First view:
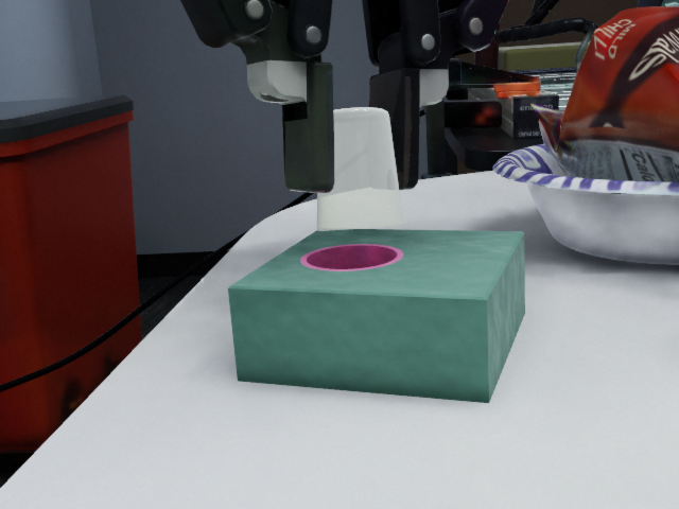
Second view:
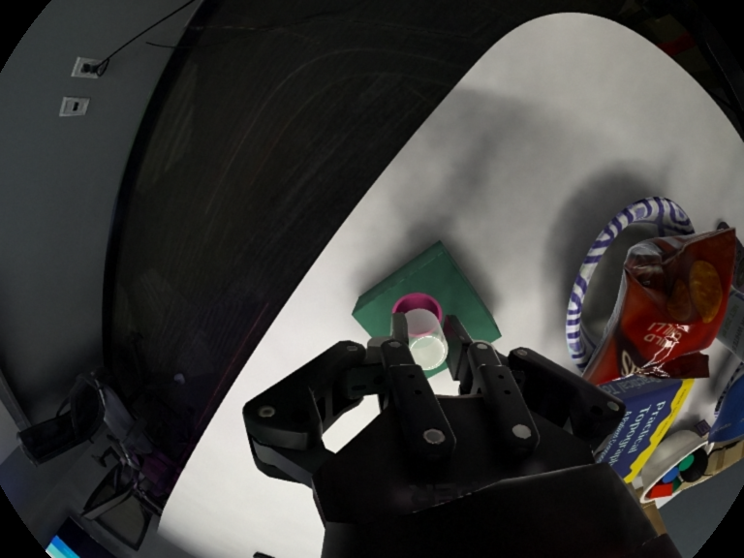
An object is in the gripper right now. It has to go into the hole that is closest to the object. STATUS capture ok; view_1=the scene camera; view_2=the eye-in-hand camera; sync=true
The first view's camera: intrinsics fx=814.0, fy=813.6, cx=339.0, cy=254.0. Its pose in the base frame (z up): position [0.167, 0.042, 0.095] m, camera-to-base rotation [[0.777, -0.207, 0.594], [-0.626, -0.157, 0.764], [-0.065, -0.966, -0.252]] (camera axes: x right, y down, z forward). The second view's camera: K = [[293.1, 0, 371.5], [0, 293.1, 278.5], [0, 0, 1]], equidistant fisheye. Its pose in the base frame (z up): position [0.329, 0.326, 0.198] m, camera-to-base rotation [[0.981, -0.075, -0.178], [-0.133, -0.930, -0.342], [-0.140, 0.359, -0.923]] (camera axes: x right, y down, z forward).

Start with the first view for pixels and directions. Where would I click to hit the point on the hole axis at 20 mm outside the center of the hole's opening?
(347, 194)
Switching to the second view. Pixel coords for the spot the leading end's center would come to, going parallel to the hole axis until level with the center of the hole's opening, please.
(418, 321)
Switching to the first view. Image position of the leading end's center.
(360, 228)
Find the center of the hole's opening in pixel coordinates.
(351, 256)
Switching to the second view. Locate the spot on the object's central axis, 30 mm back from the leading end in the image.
(426, 348)
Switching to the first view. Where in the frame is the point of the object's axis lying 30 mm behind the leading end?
(354, 131)
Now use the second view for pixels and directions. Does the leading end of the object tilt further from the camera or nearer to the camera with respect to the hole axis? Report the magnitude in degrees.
further, 10.8°
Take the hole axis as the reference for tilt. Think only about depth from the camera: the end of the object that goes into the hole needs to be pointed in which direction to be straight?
Toward the camera
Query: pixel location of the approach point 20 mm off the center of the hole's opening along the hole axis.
(416, 332)
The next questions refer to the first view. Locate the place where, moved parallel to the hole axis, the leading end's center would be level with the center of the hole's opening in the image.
(362, 258)
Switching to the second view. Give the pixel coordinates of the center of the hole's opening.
(417, 315)
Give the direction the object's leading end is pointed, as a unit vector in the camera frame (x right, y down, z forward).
[0.02, -0.18, 0.98]
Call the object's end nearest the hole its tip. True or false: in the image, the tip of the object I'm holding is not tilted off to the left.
False
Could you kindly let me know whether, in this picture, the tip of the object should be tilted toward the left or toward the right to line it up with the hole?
The tip should be tilted toward the right.
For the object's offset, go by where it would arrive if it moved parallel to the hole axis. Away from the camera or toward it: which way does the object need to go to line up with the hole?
toward
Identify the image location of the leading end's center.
(418, 329)
